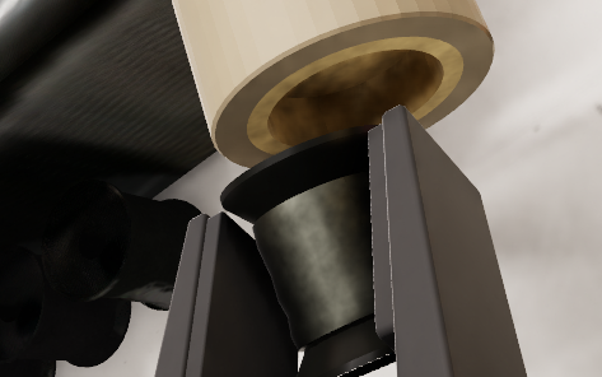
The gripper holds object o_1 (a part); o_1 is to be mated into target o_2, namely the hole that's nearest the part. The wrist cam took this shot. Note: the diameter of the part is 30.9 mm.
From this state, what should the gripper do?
Tilt the part's back end 3° left and 9° closer to the camera, pivoting on its leading end. Move the part 11.6 mm right and 1.3 mm closer to the camera. Then push it straight in.
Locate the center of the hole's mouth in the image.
(356, 101)
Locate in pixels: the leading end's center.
(306, 167)
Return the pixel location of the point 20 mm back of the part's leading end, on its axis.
(351, 278)
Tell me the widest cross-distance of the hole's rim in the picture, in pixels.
185
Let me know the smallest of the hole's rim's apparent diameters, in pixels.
79
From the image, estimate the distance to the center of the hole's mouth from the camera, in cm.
17.7 cm
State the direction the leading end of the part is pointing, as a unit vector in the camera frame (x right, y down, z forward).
[-0.37, -0.87, 0.31]
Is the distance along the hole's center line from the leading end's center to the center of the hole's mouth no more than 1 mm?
no
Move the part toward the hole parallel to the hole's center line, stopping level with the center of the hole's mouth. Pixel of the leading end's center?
(293, 127)
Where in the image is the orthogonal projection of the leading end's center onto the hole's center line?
(371, 141)
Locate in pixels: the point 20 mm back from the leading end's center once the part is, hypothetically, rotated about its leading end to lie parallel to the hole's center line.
(343, 277)
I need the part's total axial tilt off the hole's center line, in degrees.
9
